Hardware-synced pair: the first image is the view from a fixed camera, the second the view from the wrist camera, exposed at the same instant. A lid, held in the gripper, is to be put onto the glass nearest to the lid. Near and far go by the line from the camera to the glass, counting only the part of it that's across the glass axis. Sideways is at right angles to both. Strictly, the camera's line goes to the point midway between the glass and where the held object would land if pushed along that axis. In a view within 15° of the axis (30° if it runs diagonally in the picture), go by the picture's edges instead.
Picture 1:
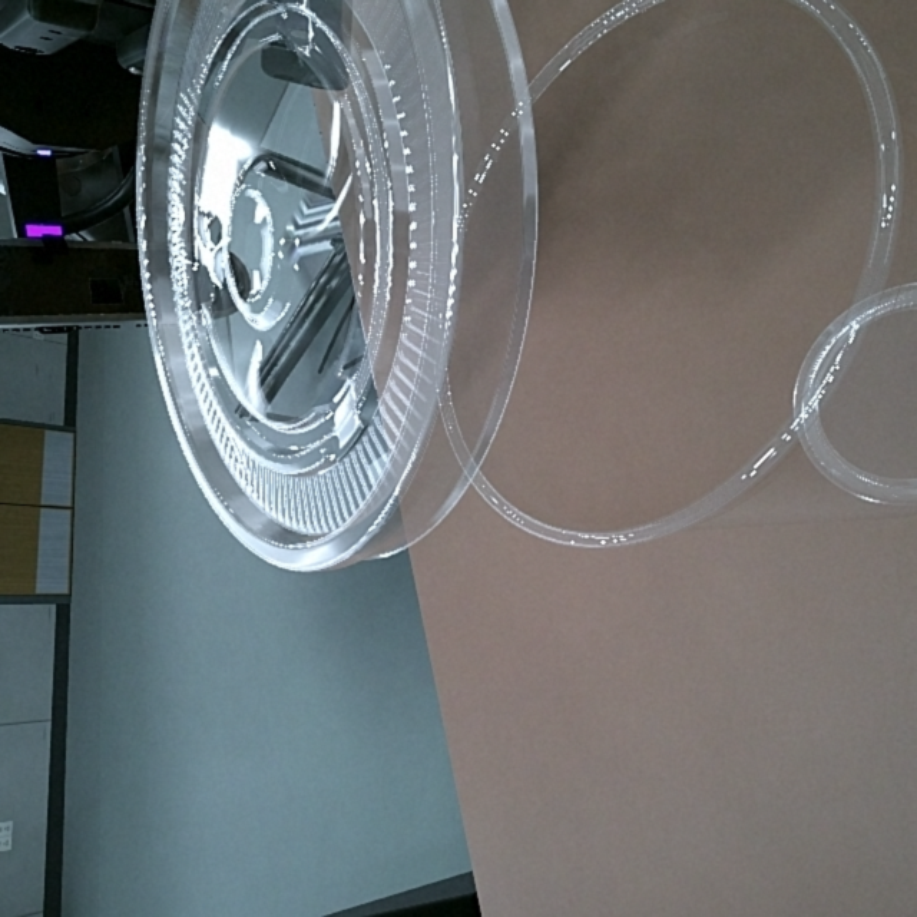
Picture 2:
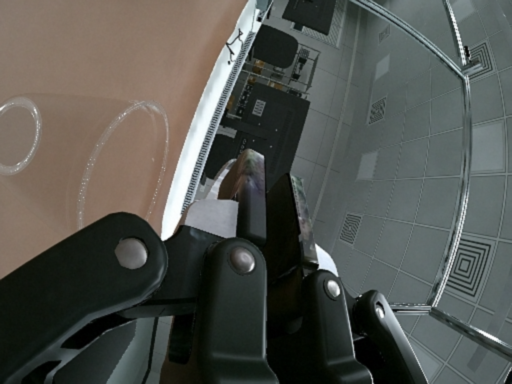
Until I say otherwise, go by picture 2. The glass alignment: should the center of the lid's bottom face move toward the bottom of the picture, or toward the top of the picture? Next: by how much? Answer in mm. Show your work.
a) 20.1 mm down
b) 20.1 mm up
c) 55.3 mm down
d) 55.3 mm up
Leading end at [195, 246], glass at [135, 186]
Gap along the axis ≈ 44.3 mm
Pushed straight on, it lands at [123, 219]
Its miss has a component of 35.3 px toward the bottom of the picture
Scale that way ≈ 1.76 px/mm
Offset = 35.3 / 1.76 = 20.1 mm
Final answer: b
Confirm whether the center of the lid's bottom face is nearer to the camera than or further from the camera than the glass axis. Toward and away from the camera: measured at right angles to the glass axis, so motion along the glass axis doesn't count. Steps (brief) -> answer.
Picture 2: leading end at [195, 246], glass at [135, 186]
Picture 1: leading end at [308, 249], glass at [589, 266]
Let g be the gap along the axis, d the offset away from picture 2's camera, and s the offset downward in picture 2
s ≈ 20.0 mm
In picture 2 it looks 39.3 mm out along the axis: 0.91 g + 0.4 d - 0.03 s = 39.3
In picture 1 it looks 42.4 mm out along the axis: 0.74 g - 0.5 d + 0.46 s = 42.4
Solving: g = 44.2 mm, d = -0.9 mm
Final answer: nearer
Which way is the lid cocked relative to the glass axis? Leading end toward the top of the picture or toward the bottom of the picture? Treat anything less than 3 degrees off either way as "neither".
neither
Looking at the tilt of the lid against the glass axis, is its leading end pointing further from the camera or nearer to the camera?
nearer
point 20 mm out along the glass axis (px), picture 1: [504, 231]
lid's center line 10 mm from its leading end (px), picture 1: [248, 245]
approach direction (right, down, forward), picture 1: [0.79, 0.12, 0.60]
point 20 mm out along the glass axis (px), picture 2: [166, 197]
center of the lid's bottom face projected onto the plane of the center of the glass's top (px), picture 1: [514, 315]
